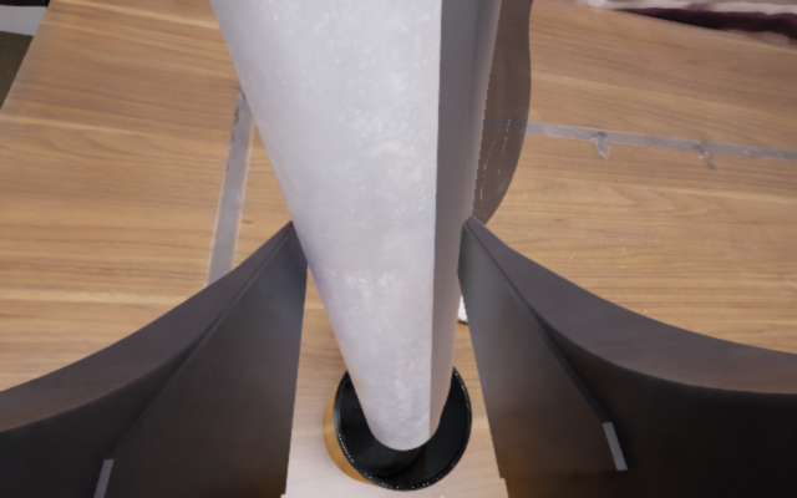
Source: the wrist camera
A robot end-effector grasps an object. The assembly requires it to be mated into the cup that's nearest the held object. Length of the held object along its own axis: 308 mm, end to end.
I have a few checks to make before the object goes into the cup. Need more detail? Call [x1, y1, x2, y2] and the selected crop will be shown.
[260, 58, 700, 498]
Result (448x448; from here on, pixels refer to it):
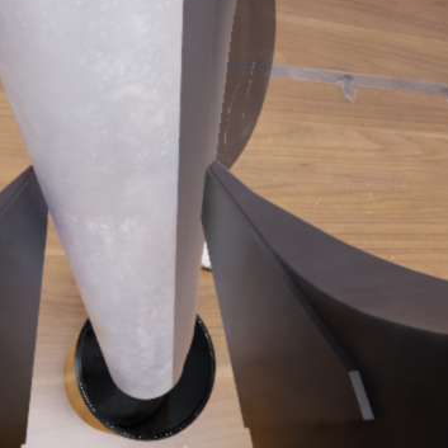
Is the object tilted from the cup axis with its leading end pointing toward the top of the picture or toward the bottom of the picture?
Down
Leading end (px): (145, 359)
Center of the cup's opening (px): (147, 358)
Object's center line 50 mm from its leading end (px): (142, 330)
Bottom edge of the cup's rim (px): (148, 435)
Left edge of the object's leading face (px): (108, 361)
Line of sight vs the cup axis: 15°
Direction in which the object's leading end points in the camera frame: [0.04, 0.59, 0.80]
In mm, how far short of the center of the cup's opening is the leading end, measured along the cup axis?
Can't tell exactly when looking along the axis: about 0 to 16 mm. A look from the side would settle it.
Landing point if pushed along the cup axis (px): (141, 361)
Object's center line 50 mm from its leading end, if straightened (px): (168, 349)
